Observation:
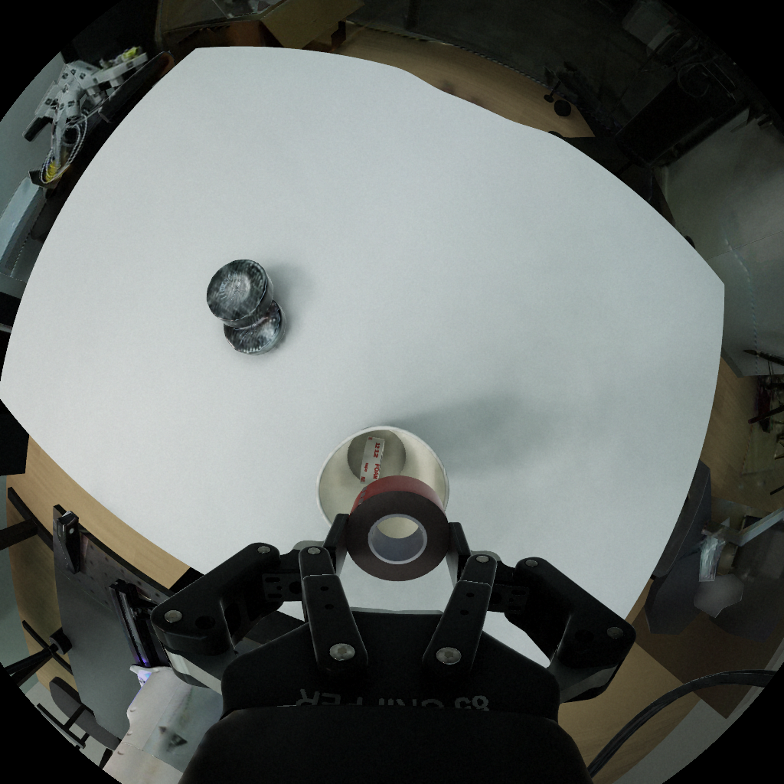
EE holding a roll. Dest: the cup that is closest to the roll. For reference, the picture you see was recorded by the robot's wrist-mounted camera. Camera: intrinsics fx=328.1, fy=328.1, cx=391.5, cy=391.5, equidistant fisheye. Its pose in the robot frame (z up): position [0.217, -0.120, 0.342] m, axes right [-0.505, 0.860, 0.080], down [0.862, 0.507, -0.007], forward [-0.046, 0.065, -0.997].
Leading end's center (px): (397, 518)
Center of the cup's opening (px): (383, 492)
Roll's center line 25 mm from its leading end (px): (397, 539)
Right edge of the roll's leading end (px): (444, 509)
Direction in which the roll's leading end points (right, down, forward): [0.02, -0.05, 1.00]
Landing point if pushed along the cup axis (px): (392, 501)
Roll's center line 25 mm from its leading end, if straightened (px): (402, 536)

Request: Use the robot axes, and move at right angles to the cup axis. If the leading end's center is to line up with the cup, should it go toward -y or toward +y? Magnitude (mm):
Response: -y, 8.4 mm

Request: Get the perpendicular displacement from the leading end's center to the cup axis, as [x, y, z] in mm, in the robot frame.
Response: [-1.8, -8.4, 0.0]

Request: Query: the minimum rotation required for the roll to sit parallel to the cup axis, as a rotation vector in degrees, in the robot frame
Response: [-3, -6, 0]

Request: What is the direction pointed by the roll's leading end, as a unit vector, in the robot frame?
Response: [-0.10, 0.06, -0.99]

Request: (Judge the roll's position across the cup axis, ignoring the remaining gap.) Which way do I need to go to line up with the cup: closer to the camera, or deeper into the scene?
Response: Closer to the camera.

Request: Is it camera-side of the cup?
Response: No.

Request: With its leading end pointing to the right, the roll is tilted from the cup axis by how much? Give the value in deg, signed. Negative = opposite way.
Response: 6

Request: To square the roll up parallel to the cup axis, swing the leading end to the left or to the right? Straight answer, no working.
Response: Left
